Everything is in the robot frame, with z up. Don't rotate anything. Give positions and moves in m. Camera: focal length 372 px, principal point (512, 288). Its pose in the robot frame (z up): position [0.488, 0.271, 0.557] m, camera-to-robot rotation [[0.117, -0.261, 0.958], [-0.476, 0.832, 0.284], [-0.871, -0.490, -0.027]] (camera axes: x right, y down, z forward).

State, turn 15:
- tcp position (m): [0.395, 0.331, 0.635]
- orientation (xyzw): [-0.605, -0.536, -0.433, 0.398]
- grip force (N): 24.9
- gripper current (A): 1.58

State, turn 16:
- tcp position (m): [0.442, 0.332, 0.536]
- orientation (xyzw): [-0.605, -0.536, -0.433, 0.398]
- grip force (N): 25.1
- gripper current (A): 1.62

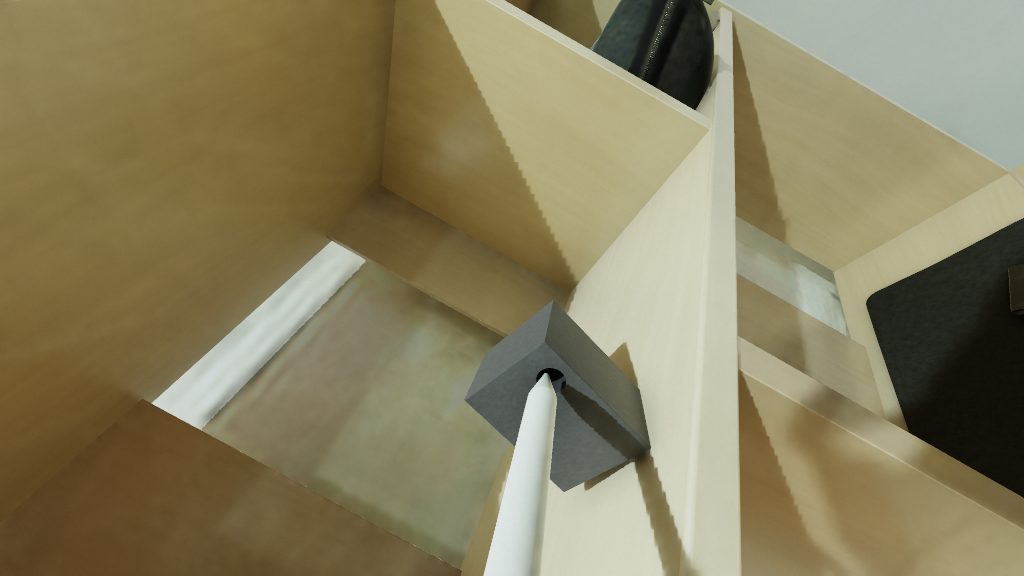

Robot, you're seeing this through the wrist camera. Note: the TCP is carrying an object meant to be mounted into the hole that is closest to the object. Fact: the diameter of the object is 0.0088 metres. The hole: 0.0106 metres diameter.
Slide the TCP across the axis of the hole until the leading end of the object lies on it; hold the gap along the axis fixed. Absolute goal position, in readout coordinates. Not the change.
[0.442, 0.334, 0.533]
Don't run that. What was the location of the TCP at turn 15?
[0.395, 0.331, 0.635]
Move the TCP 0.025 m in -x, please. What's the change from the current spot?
[-0.025, 0.000, 0.000]
